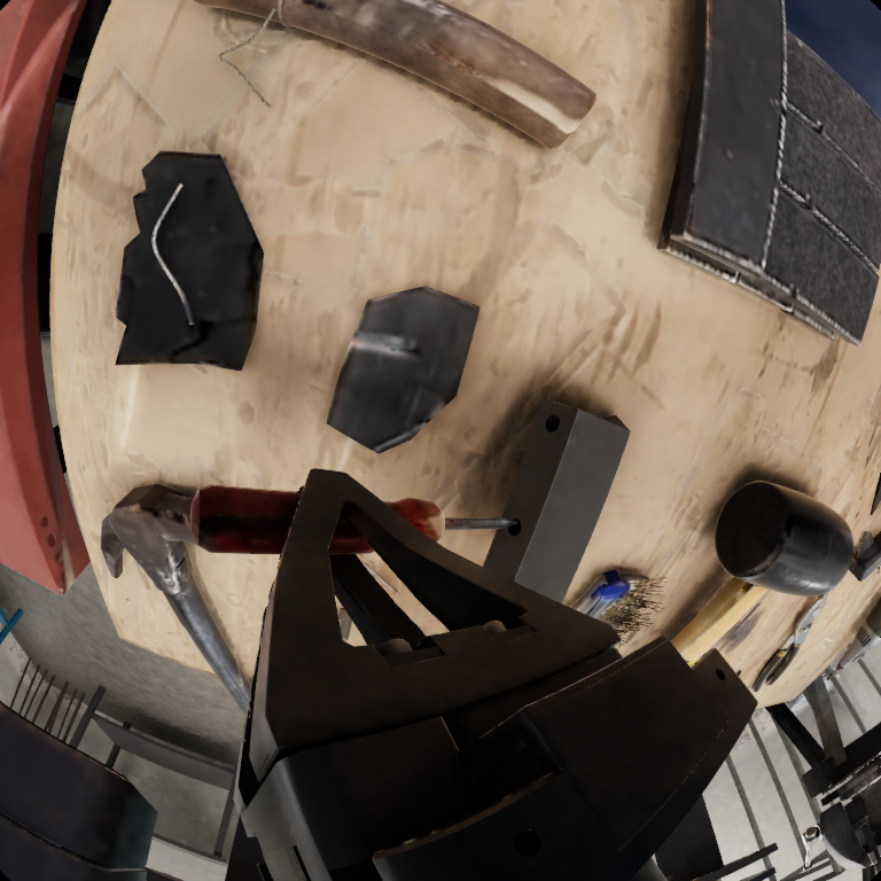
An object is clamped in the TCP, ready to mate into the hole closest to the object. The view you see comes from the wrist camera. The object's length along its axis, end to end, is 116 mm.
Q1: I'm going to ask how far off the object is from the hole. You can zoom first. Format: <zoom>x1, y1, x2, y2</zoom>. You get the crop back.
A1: <zoom>430, 450, 550, 570</zoom>
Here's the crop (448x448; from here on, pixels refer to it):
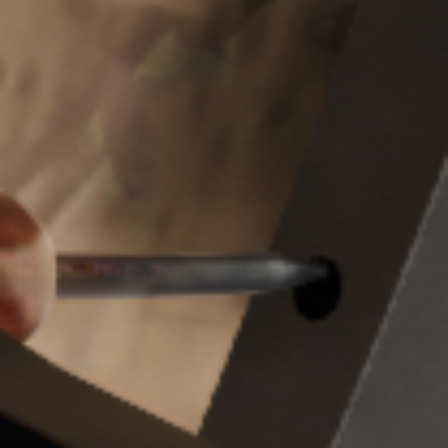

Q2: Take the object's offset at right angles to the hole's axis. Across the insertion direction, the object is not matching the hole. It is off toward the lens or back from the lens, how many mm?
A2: Toward the lens, 3.4 mm.

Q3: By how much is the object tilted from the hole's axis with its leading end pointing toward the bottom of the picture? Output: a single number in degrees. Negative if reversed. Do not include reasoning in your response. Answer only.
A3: -5

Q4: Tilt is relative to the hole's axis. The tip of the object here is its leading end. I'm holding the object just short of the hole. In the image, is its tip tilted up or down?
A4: Up
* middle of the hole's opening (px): (317, 288)
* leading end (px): (323, 270)
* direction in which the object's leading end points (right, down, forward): [0.79, 0.11, 0.60]
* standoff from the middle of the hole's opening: 2.8 mm
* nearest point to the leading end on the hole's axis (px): (298, 287)
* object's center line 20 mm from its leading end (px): (184, 274)
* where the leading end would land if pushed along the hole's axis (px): (341, 272)
